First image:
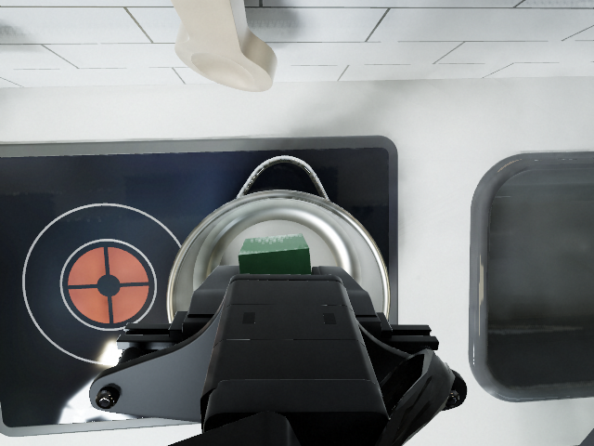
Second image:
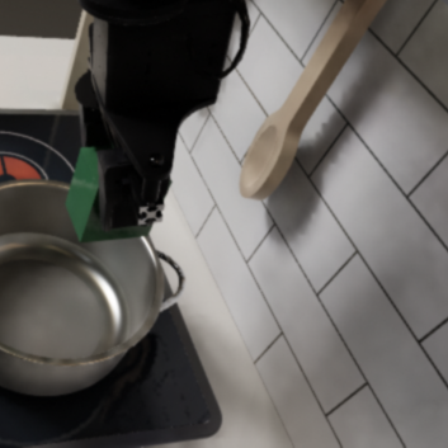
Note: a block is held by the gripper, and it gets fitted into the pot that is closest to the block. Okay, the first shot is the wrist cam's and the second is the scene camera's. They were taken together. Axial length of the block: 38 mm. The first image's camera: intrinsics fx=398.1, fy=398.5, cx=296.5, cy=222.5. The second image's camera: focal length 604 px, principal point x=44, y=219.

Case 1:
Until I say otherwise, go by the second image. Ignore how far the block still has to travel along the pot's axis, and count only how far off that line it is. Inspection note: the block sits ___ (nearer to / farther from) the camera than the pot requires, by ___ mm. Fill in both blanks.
Farther from, 12.5 mm
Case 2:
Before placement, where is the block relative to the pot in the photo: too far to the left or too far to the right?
It's too far to the right.
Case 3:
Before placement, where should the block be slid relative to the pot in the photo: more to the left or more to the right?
It should be slid more to the left.
